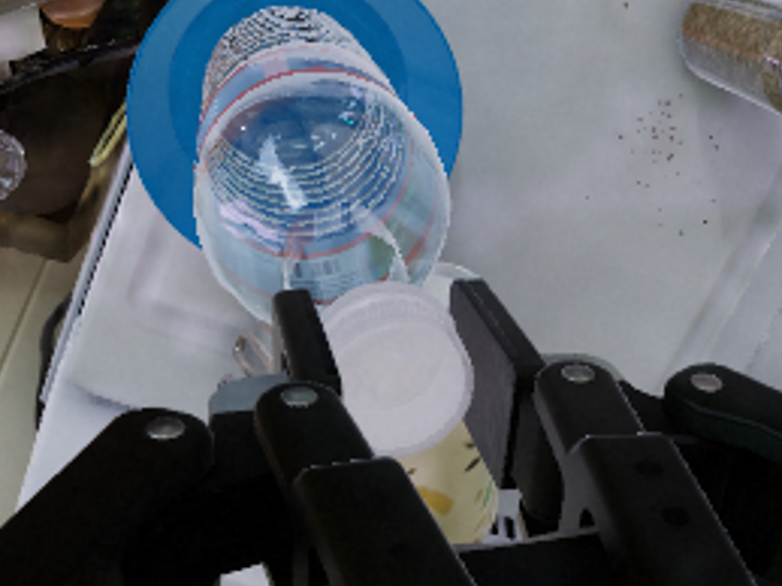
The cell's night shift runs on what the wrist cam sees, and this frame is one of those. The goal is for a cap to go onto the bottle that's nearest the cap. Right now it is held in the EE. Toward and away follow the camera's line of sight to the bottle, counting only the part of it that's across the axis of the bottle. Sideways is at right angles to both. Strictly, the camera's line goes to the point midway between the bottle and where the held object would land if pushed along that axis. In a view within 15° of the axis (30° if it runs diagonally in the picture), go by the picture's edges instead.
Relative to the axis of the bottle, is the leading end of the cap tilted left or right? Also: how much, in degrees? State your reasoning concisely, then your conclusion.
Leading end at (381, 354)
10 mm back along its center line: (392, 380)
If it were straight, that would be at (390, 381)
The difference has a component of 1.8 px right
At about 5.86 px/mm, that's 1.8 / 5.86 = 0.3 mm
Its rear end leans asin(0.3 / 10) = 2° that way, so its leading end points left
So: Left, 2°

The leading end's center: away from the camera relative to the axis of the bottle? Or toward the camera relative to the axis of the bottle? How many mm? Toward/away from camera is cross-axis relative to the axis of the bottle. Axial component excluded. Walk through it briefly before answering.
Leading end at (381, 354), bottle at (348, 288)
Gap along the axis ≈ 20.5 mm
Pushed straight on, it lands at (364, 306)
Its miss has a component of 22.7 px away from the camera
Scale that way ≈ 4.55 px/mm
Offset = 22.7 / 4.55 = 5.0 mm
So: Away, 5.0 mm
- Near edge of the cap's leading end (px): (358, 286)
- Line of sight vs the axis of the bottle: 25°
